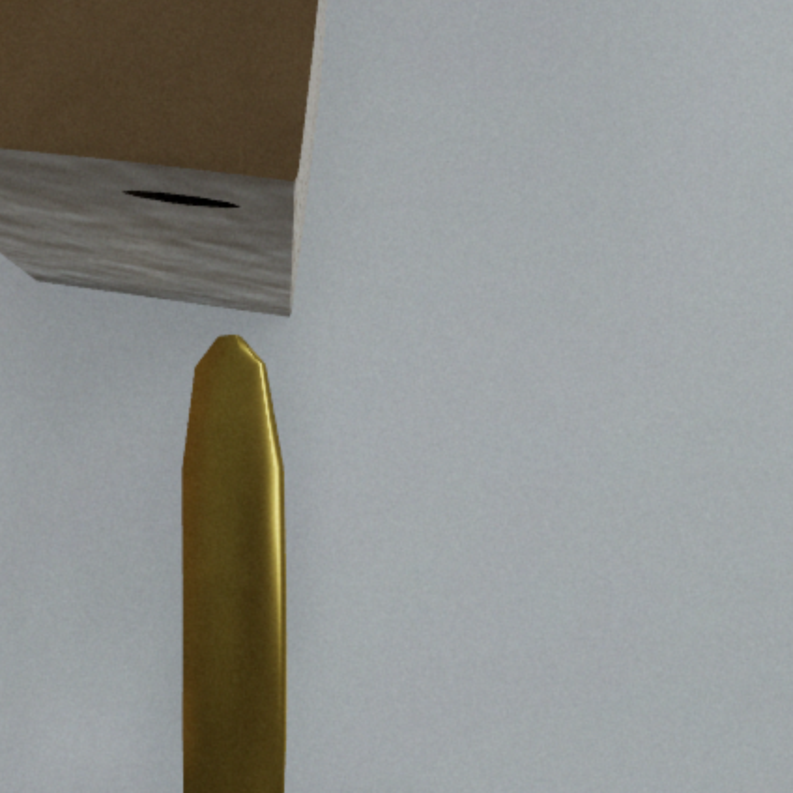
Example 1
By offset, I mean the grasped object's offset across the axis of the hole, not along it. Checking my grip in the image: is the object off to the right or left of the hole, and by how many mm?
Right, 4.5 mm

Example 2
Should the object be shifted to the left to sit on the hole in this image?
Yes

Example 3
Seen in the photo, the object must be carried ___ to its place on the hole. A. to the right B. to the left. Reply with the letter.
B

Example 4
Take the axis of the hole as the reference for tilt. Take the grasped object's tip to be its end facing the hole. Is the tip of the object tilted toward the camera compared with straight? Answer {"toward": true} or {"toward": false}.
{"toward": false}

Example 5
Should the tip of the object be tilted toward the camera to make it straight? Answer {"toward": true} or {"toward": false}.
{"toward": true}

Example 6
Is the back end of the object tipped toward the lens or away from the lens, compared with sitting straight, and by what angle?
Toward the lens, 2°

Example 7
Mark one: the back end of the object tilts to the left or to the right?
right

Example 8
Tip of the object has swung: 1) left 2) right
1

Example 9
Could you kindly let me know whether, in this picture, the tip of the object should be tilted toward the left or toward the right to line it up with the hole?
The tip should be tilted toward the right.

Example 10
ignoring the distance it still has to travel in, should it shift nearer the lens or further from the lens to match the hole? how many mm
nearer the lens, 5.7 mm
